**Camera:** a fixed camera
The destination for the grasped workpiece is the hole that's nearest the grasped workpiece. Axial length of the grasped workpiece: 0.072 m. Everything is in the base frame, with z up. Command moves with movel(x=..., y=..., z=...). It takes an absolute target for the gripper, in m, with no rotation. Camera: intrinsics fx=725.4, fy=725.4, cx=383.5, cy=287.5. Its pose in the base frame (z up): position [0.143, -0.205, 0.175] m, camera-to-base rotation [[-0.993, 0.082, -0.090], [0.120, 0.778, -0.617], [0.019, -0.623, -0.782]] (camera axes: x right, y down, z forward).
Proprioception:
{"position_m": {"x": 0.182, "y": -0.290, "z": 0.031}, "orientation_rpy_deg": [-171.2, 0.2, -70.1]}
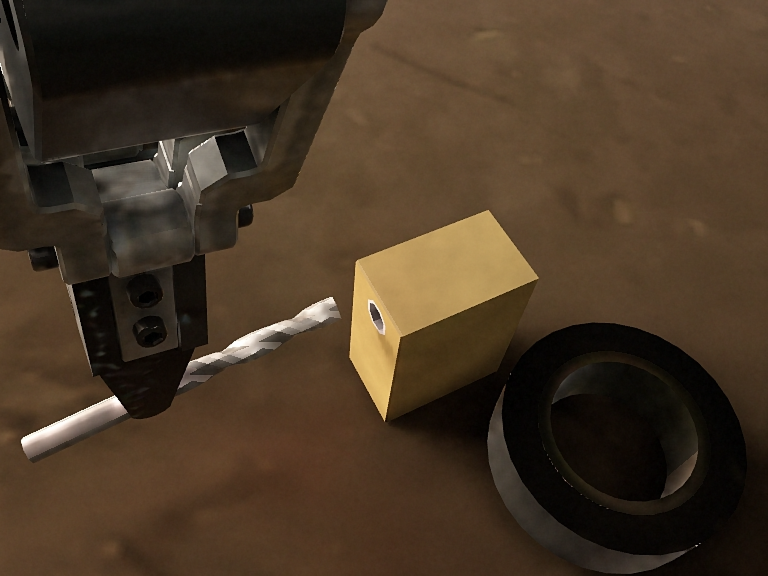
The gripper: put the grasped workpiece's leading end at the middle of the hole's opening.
movel(x=0.173, y=-0.286, z=0.031)

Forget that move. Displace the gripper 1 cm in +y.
movel(x=0.182, y=-0.280, z=0.031)
